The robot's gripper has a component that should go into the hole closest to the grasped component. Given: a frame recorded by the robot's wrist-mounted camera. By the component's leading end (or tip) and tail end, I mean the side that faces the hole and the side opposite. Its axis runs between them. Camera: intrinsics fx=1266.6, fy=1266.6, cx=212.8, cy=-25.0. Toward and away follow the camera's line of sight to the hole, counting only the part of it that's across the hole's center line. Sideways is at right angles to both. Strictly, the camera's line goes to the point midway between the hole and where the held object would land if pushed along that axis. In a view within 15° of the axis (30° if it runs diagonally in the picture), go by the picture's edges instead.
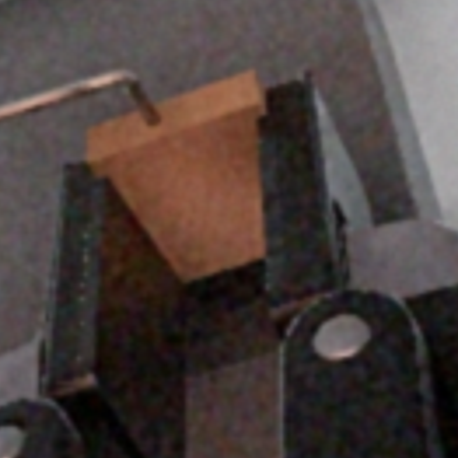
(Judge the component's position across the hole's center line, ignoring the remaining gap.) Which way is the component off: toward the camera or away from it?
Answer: Away from the camera, 1.8 mm.

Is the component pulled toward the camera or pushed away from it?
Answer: pushed

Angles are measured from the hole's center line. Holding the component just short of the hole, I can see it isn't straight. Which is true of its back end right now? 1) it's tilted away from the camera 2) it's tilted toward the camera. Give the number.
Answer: 1
